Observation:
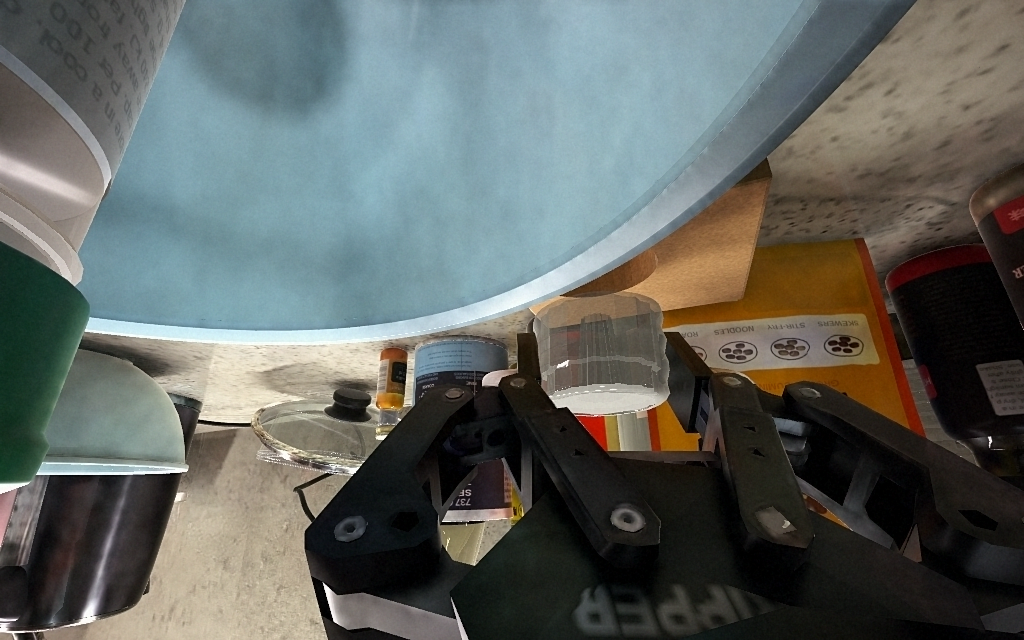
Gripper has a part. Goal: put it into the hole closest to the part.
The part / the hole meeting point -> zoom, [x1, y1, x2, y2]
[410, 150, 720, 460]
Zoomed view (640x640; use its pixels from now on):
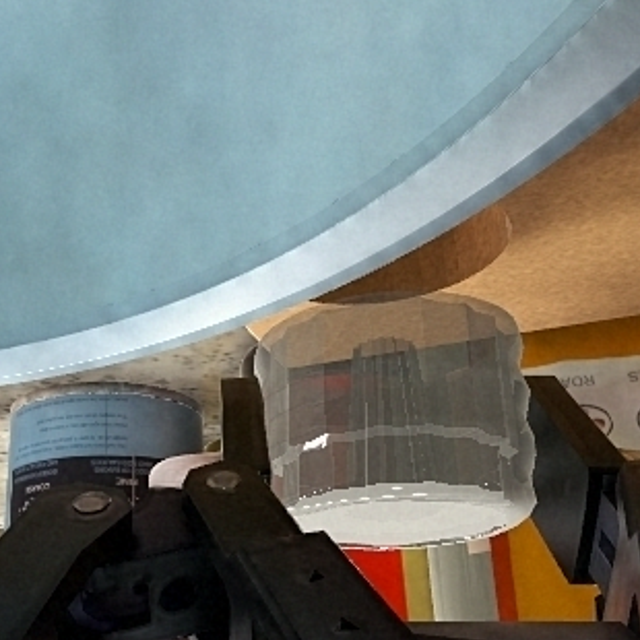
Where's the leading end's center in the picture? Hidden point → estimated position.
(384, 347)
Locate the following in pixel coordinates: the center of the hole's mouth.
(374, 251)
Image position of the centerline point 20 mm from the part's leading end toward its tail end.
(392, 446)
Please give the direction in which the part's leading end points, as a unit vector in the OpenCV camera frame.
[0.00, -0.92, 0.40]
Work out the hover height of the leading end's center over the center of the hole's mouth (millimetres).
19.5
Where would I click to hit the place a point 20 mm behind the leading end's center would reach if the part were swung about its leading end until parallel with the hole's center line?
(393, 447)
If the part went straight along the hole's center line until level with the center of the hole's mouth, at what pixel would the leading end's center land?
(375, 257)
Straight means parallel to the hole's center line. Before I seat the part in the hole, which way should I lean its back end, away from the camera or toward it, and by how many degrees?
Away from the camera, by 2 degrees.
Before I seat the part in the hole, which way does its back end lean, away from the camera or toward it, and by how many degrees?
Toward the camera, by 2 degrees.
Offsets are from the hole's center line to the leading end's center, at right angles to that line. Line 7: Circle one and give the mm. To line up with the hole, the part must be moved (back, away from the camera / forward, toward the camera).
Forward, toward the camera, 2.7 mm
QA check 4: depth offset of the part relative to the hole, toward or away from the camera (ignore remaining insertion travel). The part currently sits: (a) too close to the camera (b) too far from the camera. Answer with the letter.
b
